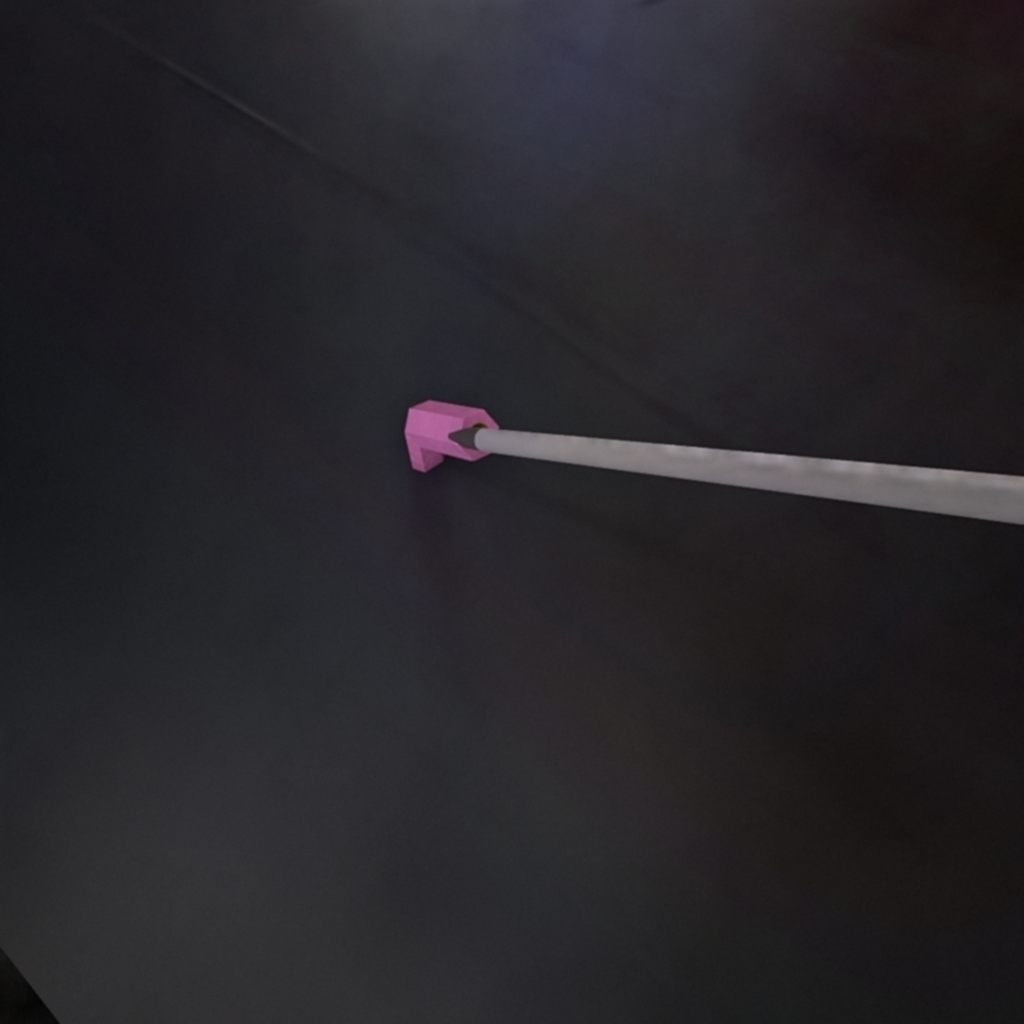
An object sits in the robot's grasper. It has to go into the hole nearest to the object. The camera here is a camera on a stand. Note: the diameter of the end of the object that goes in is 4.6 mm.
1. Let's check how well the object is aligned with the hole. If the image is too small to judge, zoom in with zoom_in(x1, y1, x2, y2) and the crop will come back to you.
zoom_in(360, 340, 570, 550)
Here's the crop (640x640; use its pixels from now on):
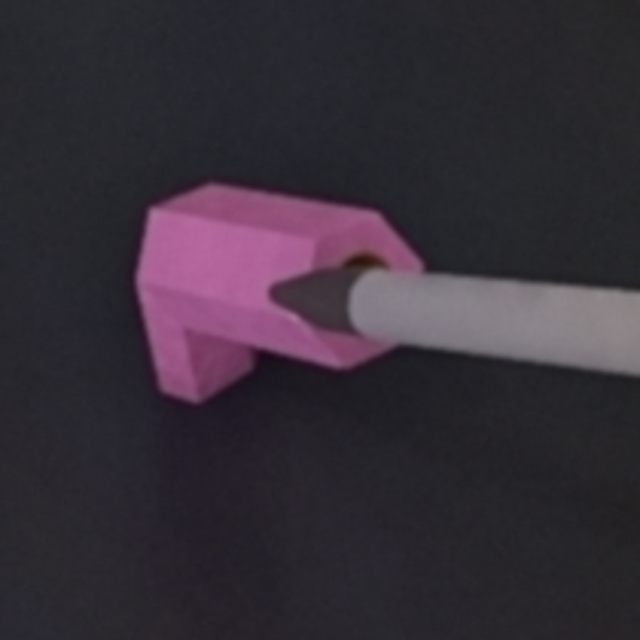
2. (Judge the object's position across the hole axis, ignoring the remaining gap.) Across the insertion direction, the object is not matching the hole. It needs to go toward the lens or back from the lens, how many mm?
Back from the lens, 9 mm.
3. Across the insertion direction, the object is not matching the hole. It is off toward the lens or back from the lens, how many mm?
Toward the lens, 9 mm.
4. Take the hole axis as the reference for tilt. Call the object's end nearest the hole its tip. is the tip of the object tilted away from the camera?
yes
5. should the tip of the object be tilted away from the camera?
no
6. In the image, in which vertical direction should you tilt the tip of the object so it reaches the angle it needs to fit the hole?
Up
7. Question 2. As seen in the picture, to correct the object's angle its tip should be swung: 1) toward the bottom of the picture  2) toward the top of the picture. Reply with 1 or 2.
2
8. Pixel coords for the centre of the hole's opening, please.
[362, 291]
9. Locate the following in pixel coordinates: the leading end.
[273, 292]
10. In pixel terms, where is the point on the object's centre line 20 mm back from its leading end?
[434, 310]
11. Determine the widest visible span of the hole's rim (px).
74
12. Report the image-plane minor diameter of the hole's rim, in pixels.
59
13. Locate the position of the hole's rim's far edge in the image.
[391, 298]
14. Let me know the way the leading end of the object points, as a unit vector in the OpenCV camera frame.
[-0.57, -0.14, 0.81]
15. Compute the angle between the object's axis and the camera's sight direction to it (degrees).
30.5
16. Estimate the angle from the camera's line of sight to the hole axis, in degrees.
36.1
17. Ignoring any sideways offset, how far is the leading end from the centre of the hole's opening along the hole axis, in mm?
2 mm
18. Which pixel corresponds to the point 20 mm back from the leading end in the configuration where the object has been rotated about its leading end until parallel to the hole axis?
[446, 332]
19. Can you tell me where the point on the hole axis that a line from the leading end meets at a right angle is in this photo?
[380, 295]
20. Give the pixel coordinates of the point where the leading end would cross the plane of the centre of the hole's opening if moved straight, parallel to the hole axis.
[256, 288]
